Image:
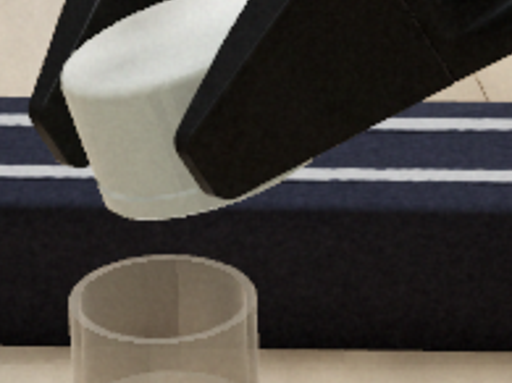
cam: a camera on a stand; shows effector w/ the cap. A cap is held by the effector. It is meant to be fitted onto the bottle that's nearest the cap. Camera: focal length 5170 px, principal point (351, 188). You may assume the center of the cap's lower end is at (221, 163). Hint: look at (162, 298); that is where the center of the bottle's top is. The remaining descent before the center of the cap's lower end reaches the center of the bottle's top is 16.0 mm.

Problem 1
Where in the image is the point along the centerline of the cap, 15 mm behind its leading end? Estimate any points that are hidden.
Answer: (183, 62)

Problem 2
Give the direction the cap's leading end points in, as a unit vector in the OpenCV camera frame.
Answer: [0.32, 0.88, 0.35]

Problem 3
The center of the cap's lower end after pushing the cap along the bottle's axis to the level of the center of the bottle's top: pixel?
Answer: (224, 270)

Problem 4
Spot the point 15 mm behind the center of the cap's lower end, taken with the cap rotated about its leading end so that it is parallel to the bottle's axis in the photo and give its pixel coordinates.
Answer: (217, 60)

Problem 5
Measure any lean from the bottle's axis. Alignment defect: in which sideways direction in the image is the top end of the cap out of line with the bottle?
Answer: Left

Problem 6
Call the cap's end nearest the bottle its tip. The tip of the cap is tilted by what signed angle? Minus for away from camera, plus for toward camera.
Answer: +6°

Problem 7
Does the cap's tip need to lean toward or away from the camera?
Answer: It needs to lean away from the camera.

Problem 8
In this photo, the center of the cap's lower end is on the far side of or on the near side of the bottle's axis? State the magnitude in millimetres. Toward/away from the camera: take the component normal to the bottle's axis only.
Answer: Far side, 7.3 mm

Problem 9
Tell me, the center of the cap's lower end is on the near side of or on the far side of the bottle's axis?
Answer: Far side

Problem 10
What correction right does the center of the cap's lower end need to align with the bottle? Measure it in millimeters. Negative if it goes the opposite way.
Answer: -8.4

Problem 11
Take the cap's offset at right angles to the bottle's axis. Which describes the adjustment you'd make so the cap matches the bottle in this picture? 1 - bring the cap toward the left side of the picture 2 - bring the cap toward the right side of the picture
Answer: 1

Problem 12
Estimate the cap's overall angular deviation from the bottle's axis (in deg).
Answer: 18 deg
